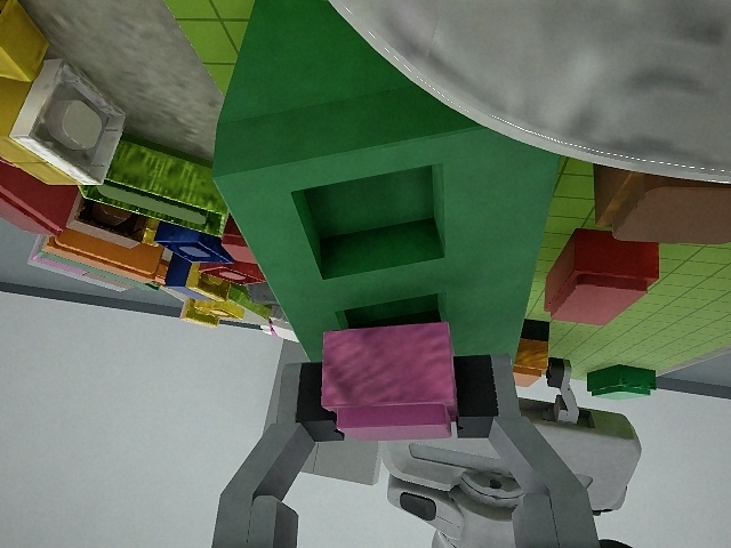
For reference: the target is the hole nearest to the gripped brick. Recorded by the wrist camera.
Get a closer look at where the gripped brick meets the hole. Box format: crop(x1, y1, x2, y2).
crop(160, 180, 490, 510)
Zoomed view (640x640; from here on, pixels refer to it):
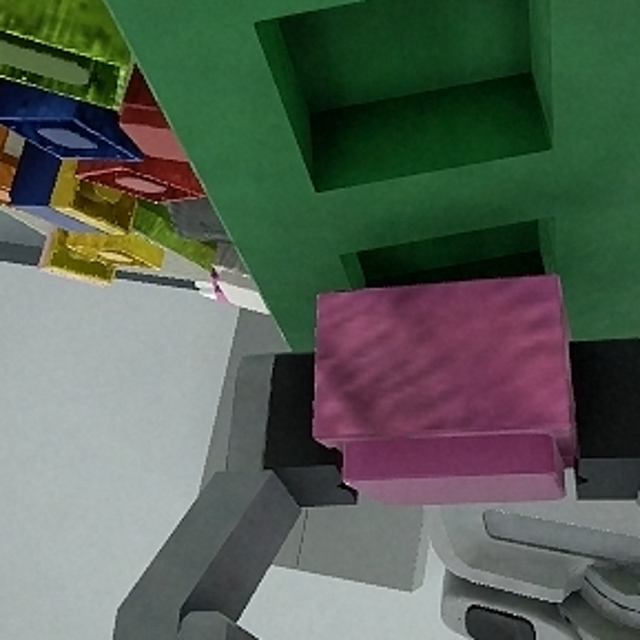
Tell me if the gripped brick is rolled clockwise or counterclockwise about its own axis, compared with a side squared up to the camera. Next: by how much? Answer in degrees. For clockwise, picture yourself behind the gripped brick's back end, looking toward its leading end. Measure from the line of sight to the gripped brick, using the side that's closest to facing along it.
9° counterclockwise
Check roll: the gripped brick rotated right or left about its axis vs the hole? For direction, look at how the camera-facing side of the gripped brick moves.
Left
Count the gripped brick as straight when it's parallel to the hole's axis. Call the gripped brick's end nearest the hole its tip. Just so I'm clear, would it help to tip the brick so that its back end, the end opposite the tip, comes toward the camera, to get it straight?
Yes
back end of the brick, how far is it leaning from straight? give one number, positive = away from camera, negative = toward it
+10°
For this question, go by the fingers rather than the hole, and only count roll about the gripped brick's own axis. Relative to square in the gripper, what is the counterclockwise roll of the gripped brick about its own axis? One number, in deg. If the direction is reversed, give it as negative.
5
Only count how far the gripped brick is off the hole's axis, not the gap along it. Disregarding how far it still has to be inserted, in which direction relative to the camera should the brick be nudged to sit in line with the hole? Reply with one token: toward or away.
away
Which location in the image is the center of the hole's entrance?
(456, 289)
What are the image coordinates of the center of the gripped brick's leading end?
(454, 318)
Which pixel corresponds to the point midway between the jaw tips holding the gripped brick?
(457, 352)
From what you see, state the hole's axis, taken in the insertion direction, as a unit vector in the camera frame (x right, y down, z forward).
[-0.12, -0.80, 0.59]
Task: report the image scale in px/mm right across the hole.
6.2
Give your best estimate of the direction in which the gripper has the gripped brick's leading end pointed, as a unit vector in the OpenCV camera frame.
[-0.01, -0.90, 0.43]
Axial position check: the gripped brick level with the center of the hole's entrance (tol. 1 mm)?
No
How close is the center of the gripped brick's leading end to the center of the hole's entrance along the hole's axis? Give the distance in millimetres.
11.8 mm
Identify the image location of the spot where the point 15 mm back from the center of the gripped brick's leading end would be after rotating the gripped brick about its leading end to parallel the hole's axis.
(471, 417)
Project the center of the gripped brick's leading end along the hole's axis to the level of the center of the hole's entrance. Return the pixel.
(442, 249)
